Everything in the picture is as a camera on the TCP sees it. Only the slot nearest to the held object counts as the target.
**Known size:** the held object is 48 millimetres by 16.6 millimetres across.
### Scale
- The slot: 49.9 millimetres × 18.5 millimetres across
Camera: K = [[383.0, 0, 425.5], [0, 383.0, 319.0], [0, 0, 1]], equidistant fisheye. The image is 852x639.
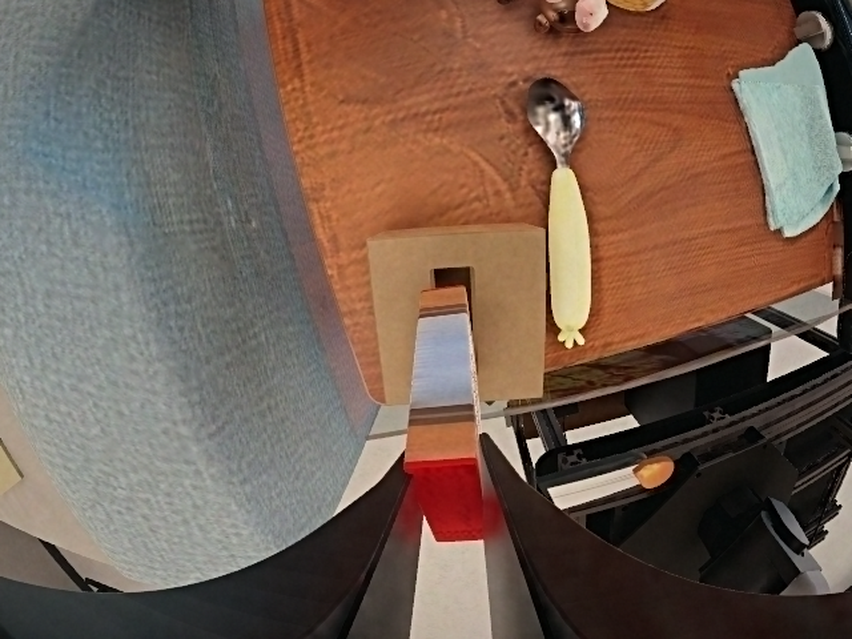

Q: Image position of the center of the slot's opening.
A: (455, 325)

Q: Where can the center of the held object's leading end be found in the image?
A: (451, 337)

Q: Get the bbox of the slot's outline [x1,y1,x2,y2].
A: [429, 266, 478, 378]

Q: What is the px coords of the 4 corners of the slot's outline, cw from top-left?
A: (429, 268), (474, 266), (478, 376), (437, 378)

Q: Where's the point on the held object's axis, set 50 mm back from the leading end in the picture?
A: (452, 438)

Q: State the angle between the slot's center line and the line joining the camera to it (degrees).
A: 18 deg

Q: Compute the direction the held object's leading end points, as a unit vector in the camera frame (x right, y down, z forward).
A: [0.04, -0.59, 0.81]

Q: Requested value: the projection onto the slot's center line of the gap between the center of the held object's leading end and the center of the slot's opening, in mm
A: 9.9 mm

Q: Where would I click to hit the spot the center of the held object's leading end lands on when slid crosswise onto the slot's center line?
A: (455, 333)

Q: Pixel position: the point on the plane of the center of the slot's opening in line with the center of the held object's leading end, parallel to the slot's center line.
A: (451, 329)

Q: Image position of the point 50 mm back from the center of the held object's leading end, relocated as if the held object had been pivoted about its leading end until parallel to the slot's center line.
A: (452, 397)

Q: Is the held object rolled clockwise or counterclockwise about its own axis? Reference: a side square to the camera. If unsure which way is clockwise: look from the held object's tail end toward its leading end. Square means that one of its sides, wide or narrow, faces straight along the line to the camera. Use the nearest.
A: Counterclockwise

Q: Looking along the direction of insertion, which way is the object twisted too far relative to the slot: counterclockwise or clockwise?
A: counterclockwise

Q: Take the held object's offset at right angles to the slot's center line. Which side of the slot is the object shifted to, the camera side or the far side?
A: The far side, 1.6 mm.

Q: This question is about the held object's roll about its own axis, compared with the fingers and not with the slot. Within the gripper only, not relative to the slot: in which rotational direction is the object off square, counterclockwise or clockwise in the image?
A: Counterclockwise

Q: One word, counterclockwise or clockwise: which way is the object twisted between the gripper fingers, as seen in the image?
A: counterclockwise

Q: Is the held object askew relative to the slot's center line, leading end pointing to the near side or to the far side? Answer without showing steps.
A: Near side

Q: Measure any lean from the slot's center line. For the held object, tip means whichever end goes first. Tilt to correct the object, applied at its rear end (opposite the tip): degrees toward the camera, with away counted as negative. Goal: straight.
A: 19°
